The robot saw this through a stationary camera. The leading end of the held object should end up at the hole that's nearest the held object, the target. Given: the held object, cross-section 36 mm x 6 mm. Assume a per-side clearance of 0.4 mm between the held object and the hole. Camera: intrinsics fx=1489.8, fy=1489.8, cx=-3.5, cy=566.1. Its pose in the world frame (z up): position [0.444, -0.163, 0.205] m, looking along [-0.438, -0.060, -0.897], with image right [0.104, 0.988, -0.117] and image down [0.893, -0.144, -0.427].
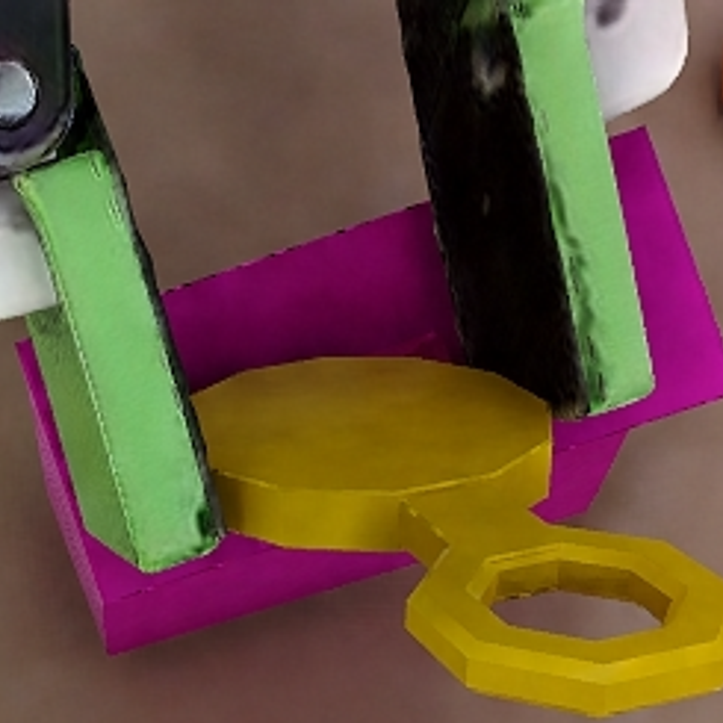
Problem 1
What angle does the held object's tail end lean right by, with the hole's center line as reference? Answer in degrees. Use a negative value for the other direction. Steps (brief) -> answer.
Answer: Leading end at (284,389)
50 mm back along its center line: (531,580)
If it were straight, that would be at (368,294)
The difference has a component of 182.6 px right
At about 12.97 px/mm, that's 182.6 / 12.97 = 14.1 mm
Its tail end leans asin(14.1 / 50) = 16° that way, so its leading end points left
So: 16
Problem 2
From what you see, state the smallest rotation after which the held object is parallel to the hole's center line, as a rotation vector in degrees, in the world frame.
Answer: [12, -28, -5]
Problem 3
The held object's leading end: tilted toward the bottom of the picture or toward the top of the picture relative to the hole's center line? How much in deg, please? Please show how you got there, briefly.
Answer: Leading end at (284,389)
50 mm back along its center line: (531,580)
If it were straight, that would be at (368,294)
The difference has a component of 277.0 px toward the bottom of the picture
At about 12.72 px/mm, that's 277.0 / 12.72 = 21.8 mm
Its tail end leans asin(21.8 / 50) = 26° that way, so its leading end points toward the top of the picture
So: 26° up
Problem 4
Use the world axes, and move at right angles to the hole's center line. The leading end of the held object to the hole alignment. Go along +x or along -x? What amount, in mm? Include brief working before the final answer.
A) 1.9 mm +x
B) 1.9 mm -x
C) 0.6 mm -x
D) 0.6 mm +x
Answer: Move right ≈ 1.4 mm, along [0.13, 0.99, -0.06]
Move toward the bottom of the picture ≈ 1.9 mm, along [0.90, -0.14, -0.40]
x: 1.4 × 0.13 + 1.9 × 0.9 = 1.9 mm
So: A
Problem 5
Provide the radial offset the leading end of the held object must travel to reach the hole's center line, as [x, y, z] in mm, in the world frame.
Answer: [1.9, 1.1, -0.9]
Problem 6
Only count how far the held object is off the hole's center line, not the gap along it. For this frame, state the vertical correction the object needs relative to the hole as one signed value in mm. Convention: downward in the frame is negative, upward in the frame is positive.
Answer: -1.9 mm
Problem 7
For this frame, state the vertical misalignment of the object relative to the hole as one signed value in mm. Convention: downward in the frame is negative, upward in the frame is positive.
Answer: +1.9 mm
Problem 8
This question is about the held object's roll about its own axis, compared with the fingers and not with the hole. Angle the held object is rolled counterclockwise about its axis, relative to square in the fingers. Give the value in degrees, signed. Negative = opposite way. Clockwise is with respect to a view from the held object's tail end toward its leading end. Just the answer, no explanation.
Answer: -10
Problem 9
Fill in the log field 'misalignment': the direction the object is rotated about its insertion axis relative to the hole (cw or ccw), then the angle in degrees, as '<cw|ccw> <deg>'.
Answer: cw 11
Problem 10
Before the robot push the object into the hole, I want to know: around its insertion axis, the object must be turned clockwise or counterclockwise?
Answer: Counterclockwise
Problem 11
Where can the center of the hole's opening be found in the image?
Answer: (292,411)
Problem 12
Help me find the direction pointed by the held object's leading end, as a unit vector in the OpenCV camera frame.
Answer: [-0.23, -0.41, 0.88]
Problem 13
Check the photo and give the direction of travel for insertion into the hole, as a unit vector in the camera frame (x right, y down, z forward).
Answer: [0.06, 0.03, 1.00]
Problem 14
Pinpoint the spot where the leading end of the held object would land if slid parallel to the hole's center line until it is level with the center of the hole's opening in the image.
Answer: (279,394)
